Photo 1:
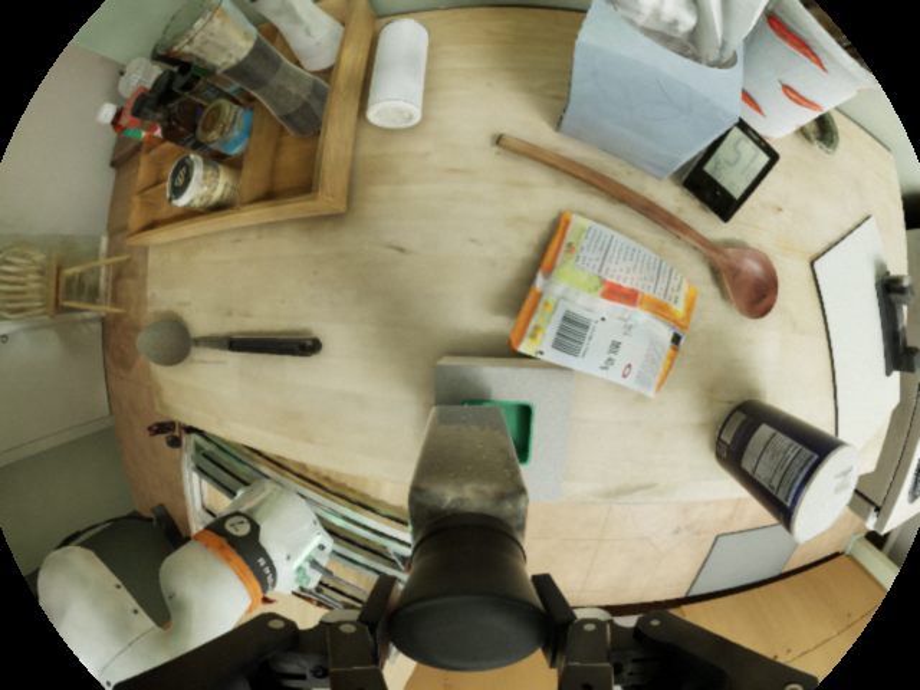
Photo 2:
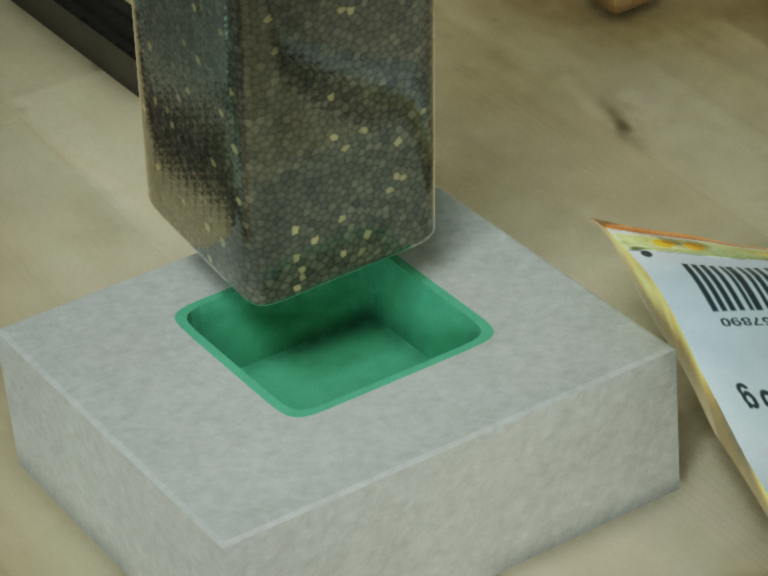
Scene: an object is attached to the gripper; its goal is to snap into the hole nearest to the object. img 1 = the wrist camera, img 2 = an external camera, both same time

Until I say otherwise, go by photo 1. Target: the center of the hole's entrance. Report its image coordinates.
[496, 434]

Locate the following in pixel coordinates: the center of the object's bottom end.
[466, 436]

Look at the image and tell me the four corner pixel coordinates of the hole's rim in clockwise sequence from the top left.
[463, 401], [532, 404], [527, 464], [462, 460]

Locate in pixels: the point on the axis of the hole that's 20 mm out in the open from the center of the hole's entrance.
[494, 444]

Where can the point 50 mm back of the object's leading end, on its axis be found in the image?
[467, 468]

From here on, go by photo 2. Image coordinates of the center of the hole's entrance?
[331, 323]

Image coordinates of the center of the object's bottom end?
[290, 220]

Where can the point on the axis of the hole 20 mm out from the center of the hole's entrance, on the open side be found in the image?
[324, 250]

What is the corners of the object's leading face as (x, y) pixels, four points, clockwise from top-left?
[142, 201], [322, 131], [441, 239], [256, 316]

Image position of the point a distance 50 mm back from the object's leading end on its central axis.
[282, 42]

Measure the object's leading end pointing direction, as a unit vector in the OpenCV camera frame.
[0.02, 0.78, 0.62]

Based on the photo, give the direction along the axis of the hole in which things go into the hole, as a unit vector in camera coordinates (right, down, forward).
[0.08, 0.85, 0.52]

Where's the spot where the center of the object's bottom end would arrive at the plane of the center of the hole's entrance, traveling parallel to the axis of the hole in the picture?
[297, 281]

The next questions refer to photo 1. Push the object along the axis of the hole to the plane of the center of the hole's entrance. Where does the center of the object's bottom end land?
[469, 428]

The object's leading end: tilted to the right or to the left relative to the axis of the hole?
Left

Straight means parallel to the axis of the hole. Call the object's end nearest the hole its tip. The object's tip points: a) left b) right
a
